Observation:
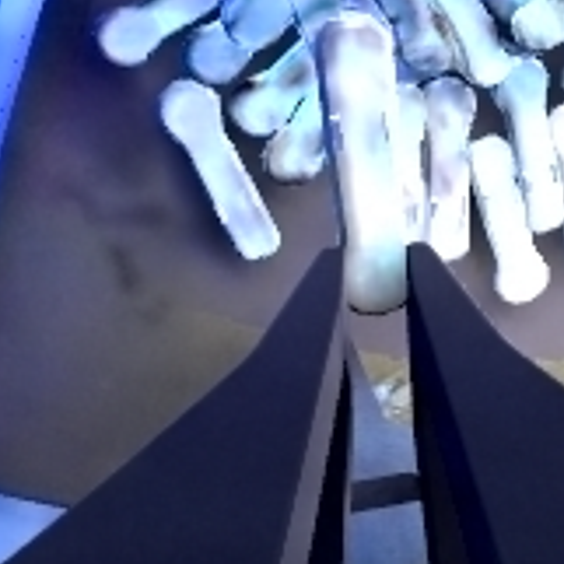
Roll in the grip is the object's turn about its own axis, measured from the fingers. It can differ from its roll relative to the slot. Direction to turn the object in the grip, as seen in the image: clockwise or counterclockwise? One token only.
clockwise
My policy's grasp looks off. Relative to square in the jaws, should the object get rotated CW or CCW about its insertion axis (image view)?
CW
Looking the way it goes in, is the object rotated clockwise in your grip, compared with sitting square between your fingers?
No
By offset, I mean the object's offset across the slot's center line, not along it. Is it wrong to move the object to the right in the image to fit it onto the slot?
Yes
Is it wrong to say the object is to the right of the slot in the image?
No
